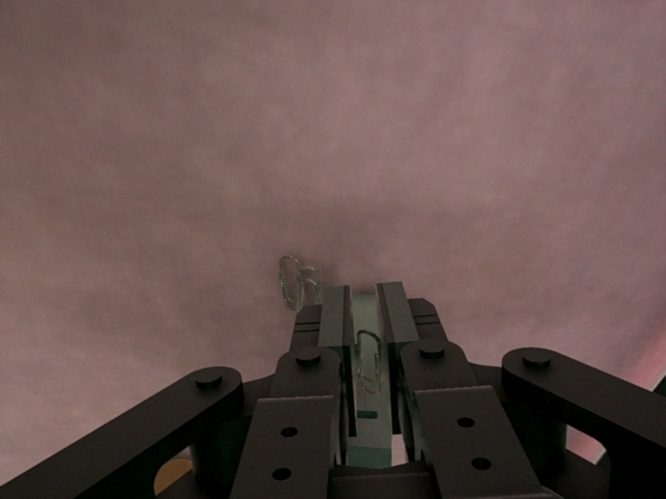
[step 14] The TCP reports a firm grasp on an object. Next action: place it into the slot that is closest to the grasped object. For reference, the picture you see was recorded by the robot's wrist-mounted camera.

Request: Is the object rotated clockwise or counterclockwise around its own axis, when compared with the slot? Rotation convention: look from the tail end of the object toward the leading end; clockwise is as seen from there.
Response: Clockwise
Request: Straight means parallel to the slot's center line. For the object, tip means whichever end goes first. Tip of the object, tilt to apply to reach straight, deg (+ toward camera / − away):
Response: 3°
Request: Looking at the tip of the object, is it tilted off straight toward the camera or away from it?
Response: Away
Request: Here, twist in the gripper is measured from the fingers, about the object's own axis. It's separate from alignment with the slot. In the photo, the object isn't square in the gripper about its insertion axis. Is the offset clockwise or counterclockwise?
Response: Clockwise
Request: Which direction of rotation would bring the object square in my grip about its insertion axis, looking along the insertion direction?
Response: Counterclockwise
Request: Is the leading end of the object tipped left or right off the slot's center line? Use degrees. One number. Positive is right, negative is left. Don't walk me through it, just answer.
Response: 1
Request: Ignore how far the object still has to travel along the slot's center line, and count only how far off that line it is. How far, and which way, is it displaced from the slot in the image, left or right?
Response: 2.6 mm right
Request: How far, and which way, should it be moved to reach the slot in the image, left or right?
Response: 2.6 mm left
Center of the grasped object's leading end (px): [370, 392]
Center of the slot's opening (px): [361, 414]
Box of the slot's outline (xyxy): [345, 409, 377, 419]
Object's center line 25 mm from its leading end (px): [367, 338]
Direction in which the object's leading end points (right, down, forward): [0.07, 0.71, 0.70]
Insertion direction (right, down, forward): [0.05, 0.75, 0.66]
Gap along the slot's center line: 0.0104 m
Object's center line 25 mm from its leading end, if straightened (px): [368, 334]
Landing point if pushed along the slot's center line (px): [370, 413]
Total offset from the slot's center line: 0.0027 m
